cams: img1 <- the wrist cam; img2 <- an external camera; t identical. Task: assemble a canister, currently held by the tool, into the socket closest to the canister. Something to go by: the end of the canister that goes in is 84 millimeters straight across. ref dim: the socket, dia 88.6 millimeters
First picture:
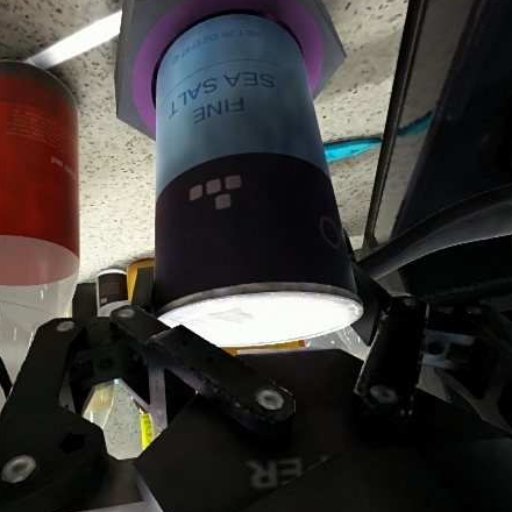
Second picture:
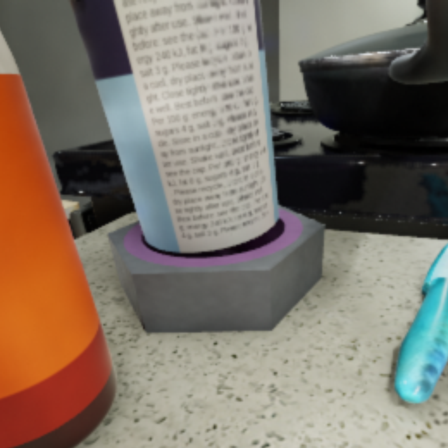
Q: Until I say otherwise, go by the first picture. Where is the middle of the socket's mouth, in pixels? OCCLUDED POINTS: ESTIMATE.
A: (227,89)

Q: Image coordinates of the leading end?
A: (229,91)

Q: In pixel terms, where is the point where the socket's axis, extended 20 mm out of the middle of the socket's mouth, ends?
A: (233,114)

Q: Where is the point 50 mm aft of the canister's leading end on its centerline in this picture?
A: (237,160)

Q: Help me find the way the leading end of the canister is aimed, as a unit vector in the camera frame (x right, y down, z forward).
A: [-0.05, -0.92, 0.40]

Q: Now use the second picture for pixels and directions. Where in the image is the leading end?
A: (211,221)

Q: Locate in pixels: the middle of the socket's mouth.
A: (213,228)

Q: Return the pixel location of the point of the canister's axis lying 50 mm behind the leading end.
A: (194,134)

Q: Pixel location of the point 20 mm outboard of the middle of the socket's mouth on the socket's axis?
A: (210,196)

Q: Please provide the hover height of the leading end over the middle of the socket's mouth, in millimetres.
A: 4 mm

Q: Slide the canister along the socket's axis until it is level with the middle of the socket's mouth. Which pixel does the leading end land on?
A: (212,227)

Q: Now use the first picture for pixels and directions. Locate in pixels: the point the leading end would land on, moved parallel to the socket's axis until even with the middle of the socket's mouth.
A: (228,85)

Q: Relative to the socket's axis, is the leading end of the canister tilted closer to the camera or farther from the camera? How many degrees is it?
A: Farther, 2 deg

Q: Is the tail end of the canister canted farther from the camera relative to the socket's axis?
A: No

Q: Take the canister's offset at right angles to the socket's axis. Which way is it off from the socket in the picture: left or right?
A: Right

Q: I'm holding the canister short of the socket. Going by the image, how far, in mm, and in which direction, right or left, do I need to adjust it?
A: 1 mm, left

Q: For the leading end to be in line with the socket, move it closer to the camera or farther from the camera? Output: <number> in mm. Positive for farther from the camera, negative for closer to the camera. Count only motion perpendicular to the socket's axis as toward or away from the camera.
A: 2

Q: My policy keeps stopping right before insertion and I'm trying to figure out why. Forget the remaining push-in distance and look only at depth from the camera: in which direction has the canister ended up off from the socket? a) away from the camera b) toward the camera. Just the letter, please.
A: b

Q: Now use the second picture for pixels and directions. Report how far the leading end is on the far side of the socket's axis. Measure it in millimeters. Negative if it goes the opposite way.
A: 2

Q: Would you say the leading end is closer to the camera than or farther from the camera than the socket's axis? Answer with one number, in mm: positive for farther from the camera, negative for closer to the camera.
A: 2
